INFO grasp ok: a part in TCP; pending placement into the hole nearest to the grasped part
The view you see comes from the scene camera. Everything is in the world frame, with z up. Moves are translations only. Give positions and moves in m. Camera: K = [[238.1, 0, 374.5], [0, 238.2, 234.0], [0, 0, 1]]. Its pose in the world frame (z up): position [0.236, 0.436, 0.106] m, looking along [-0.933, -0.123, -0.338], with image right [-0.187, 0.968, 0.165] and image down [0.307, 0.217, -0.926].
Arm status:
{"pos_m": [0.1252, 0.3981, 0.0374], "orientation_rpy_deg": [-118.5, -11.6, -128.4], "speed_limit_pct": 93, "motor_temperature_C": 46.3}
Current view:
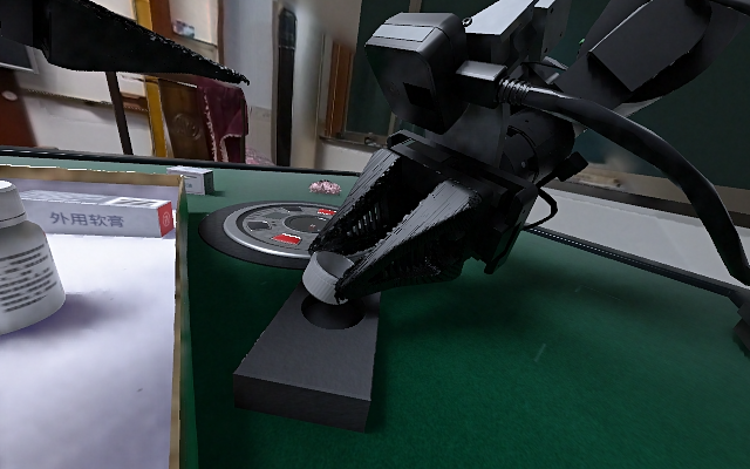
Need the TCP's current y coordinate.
0.3981
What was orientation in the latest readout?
[-118.5, -11.6, -128.4]
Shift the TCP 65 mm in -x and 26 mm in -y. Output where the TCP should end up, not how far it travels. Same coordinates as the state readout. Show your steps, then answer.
Now at [0.1252, 0.3981, 0.0374]
Move by [-0.0650, -0.0260, 0.0000]
x: 0.1252 - 0.0650 = 0.0602
y: 0.3981 - 0.0260 = 0.3721
z: 0.0374 + 0.0000 = 0.0374
Answer: [0.0602, 0.3721, 0.0374]
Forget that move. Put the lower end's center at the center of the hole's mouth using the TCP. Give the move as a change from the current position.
[0.0059, 0.0080, -0.0075]
